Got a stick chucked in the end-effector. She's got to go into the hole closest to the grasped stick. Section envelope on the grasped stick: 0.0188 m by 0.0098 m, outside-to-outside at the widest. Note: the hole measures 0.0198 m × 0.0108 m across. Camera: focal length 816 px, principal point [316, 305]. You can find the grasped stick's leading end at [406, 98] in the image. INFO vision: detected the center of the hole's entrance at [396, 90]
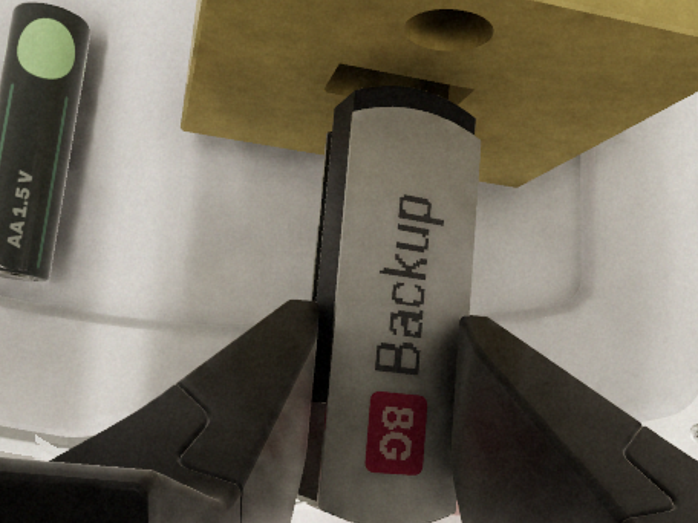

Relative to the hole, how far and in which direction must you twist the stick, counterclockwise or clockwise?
Twist it 8° counterclockwise.
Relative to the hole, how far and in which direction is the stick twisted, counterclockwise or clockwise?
It's twisted 8° clockwise.
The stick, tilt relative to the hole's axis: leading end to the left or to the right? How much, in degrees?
Left, 1°
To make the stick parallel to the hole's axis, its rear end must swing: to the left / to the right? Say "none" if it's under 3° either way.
none
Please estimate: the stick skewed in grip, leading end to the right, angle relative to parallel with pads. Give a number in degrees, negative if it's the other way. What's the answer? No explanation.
0
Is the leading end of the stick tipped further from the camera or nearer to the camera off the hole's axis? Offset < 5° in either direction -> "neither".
neither
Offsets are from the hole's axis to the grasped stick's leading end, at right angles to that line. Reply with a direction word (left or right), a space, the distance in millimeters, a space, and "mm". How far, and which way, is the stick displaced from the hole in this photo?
right 1 mm
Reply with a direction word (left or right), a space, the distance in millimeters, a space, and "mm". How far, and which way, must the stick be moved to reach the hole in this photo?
left 1 mm
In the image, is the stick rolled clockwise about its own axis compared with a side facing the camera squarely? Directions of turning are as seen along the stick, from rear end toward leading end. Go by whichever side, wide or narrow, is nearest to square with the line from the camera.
Yes
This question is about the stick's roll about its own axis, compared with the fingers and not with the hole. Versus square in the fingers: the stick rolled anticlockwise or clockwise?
Clockwise
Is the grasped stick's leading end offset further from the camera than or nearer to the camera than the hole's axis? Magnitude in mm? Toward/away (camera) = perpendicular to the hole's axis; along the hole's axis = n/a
Nearer, 5 mm
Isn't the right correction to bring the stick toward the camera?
No
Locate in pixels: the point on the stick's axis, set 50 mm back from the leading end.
[376, 466]
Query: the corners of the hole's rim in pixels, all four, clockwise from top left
[339, 63], [475, 89], [446, 114], [321, 91]
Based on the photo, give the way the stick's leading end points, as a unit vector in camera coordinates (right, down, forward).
[0.09, -0.99, 0.13]
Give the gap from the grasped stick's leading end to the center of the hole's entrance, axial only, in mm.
3 mm
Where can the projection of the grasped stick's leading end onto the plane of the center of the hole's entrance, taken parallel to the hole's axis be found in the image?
[408, 75]
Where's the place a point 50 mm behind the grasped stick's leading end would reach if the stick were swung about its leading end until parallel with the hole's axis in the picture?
[371, 465]
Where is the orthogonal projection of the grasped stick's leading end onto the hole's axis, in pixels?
[394, 111]
